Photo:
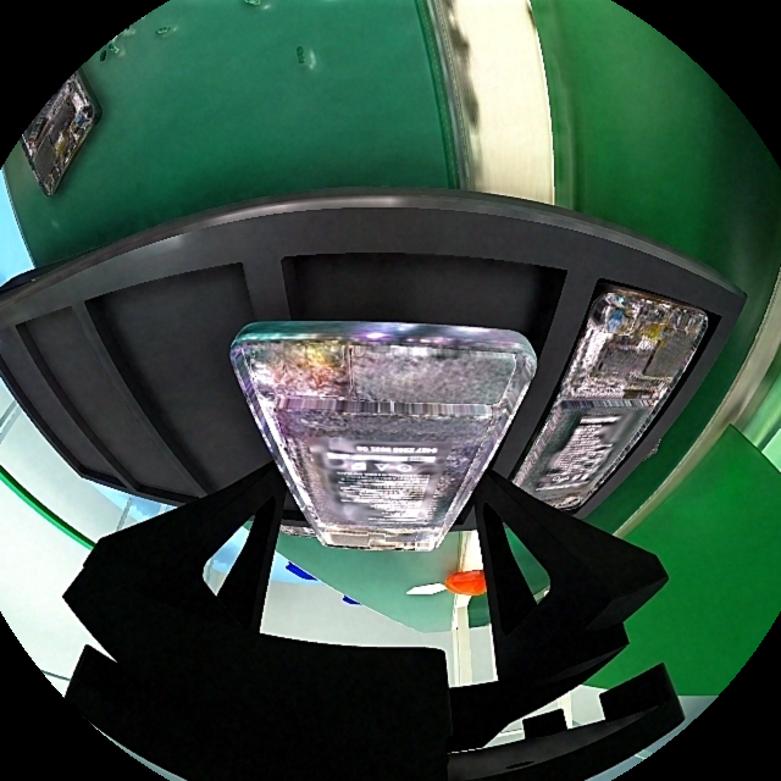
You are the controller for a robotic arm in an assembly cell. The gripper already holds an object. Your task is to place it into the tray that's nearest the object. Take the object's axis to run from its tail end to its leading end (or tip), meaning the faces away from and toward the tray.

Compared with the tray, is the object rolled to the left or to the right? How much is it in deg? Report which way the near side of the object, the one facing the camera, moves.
1.4° right

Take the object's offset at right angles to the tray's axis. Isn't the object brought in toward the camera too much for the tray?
No

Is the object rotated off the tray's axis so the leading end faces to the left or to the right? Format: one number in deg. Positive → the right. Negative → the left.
0.5

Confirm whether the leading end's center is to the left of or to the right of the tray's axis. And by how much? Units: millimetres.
14.4 mm left

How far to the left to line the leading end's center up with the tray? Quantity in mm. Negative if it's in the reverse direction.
-14.4

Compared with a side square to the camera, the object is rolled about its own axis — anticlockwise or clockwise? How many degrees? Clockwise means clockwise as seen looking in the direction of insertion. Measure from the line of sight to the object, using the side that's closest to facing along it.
0.4° anticlockwise

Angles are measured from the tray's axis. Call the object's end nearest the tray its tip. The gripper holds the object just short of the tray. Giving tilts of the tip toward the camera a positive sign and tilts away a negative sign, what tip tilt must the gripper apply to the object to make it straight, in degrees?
-3.5°

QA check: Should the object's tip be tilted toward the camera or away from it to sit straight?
The tip should be tilted 3.5° away from the camera.
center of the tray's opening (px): [412, 451]
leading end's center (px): [380, 487]
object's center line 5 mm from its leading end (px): [379, 497]
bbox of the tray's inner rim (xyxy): [280, 255, 565, 524]
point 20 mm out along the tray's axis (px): [414, 489]
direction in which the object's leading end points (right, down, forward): [0.01, -0.72, 0.69]

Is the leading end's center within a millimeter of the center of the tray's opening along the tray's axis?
no
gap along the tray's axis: 17.3 mm
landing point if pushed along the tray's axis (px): [381, 454]
